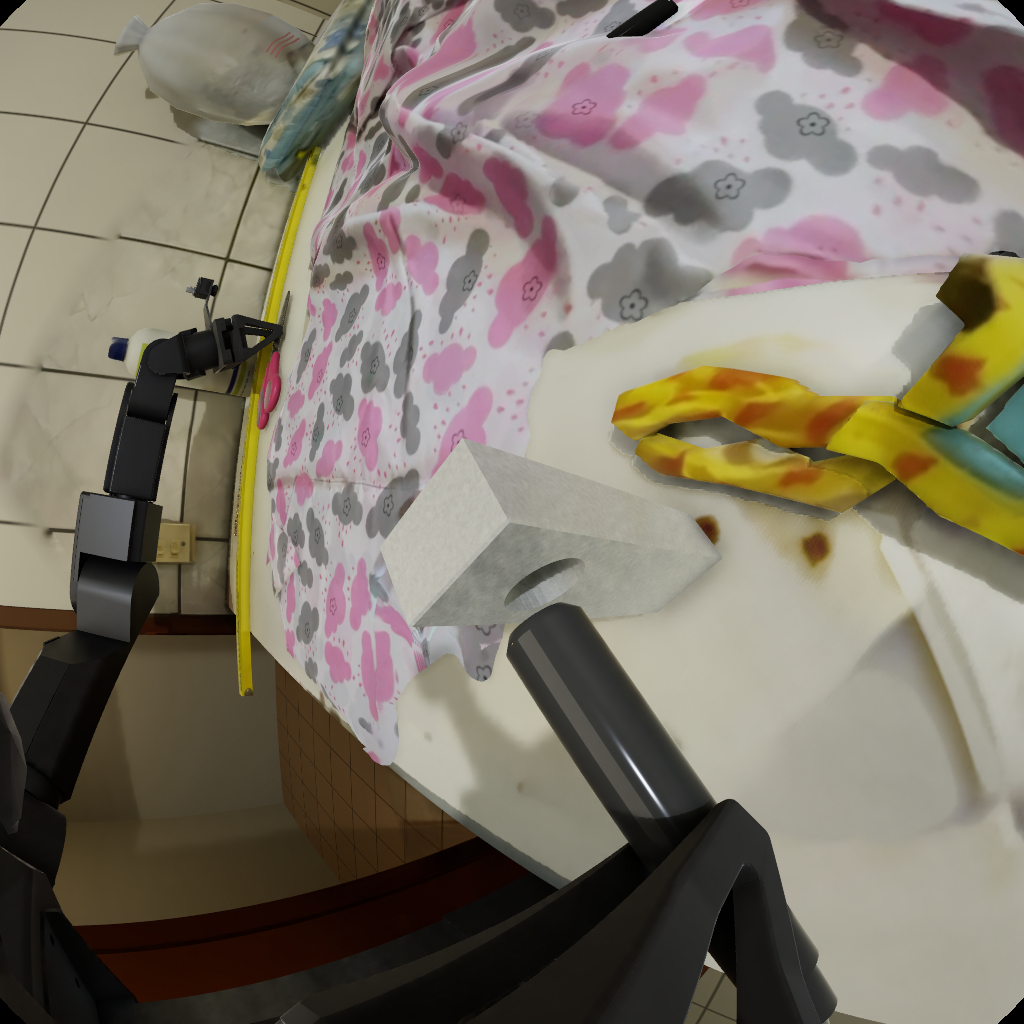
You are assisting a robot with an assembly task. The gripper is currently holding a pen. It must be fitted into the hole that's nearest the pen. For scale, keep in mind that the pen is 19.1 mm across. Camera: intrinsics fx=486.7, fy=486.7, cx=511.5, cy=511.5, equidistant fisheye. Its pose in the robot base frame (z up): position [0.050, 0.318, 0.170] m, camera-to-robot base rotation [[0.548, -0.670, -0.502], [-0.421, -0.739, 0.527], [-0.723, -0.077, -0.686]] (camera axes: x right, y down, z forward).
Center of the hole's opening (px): [545, 586]
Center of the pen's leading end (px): [537, 621]
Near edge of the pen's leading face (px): [531, 613]
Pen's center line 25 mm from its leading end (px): [601, 718]
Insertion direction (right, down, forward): [-0.42, -0.74, 0.53]
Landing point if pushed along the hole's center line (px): [521, 592]
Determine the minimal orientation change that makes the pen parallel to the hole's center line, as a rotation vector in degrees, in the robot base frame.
[-8, 0, 0]
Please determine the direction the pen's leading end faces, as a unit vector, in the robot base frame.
[0.00, 0.99, 0.14]
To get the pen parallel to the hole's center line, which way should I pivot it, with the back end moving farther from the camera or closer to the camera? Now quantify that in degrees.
6° closer
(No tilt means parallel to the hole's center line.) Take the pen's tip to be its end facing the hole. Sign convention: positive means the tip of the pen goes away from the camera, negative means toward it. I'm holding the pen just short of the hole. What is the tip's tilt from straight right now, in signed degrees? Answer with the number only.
-6
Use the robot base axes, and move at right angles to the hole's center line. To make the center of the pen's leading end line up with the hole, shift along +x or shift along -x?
+x
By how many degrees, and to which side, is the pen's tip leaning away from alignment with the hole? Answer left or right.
5 degrees, left
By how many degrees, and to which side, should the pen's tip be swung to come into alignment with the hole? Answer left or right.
5 degrees, right
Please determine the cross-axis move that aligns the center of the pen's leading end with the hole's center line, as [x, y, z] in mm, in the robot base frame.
[2.2, 0.0, -5.8]
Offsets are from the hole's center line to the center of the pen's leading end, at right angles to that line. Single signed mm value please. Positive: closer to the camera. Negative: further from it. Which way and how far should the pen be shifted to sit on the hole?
-3.2
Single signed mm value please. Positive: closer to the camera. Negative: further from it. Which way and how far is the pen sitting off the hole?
3.2
